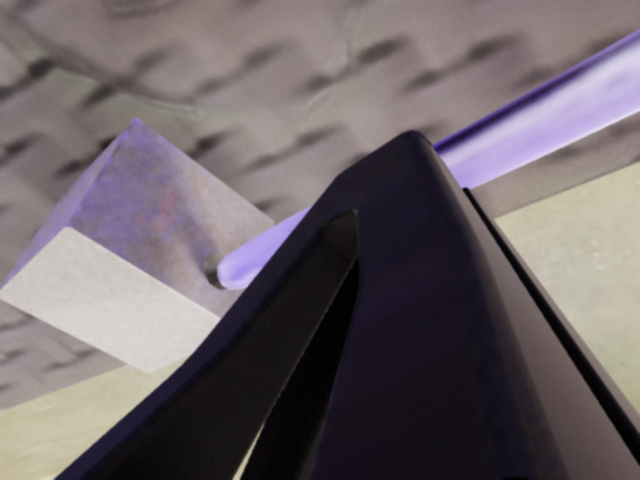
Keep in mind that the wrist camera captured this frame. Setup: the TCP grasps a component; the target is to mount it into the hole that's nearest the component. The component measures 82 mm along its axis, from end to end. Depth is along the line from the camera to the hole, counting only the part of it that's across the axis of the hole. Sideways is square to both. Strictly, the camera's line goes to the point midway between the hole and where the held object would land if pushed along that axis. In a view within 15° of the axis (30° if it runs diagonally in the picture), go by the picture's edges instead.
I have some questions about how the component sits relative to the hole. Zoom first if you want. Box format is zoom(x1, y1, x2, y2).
zoom(190, 230, 320, 360)
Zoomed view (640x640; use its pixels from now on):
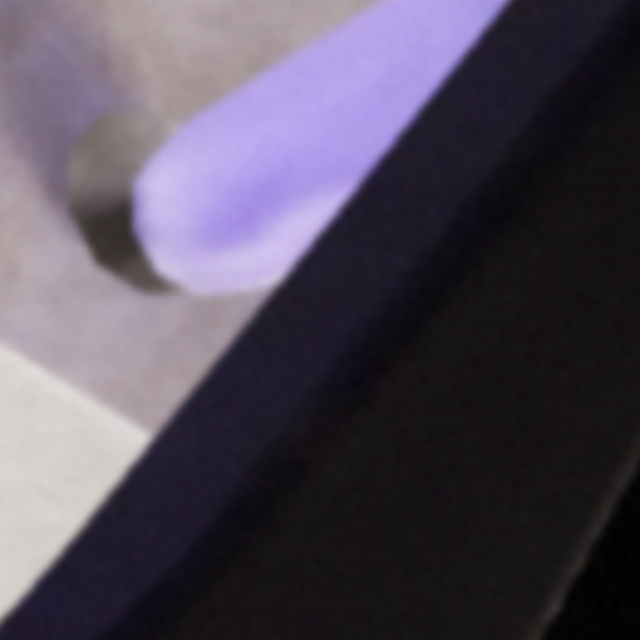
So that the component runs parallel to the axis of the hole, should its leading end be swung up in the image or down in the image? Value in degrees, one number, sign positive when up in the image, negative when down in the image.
-2
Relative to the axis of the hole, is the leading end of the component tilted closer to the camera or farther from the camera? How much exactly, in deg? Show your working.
Leading end at [188, 225]
10 mm back along its center line: [344, 146]
If it were straight, that would be at [353, 132]
The difference has a component of 14.1 px closer to the camera
At about 20.0 px/mm, that's 14.1 / 20.0 = 0.7 mm
Its tail end leans asin(0.7 / 10) = 4° that way, so its leading end points farther from the camera
Answer: 4° farther
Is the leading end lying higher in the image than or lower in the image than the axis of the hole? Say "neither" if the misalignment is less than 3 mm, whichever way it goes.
neither
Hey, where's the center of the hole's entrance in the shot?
[154, 203]
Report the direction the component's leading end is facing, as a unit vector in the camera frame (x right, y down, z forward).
[-0.67, 0.32, 0.67]
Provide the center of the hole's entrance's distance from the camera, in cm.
10.5 cm
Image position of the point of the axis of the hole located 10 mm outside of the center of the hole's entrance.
[311, 113]
